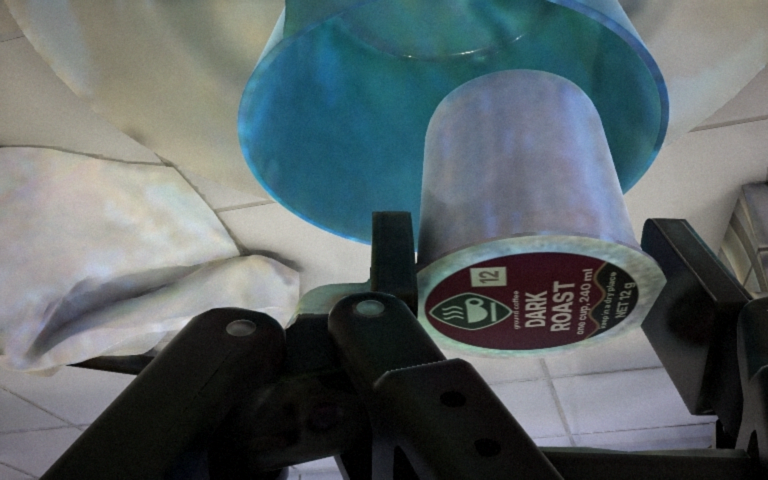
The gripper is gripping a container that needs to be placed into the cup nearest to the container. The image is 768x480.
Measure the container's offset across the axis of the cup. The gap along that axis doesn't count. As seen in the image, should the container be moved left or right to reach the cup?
Left

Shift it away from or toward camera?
Away

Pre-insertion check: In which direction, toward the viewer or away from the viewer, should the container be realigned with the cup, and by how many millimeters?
Away from the viewer, 9 mm
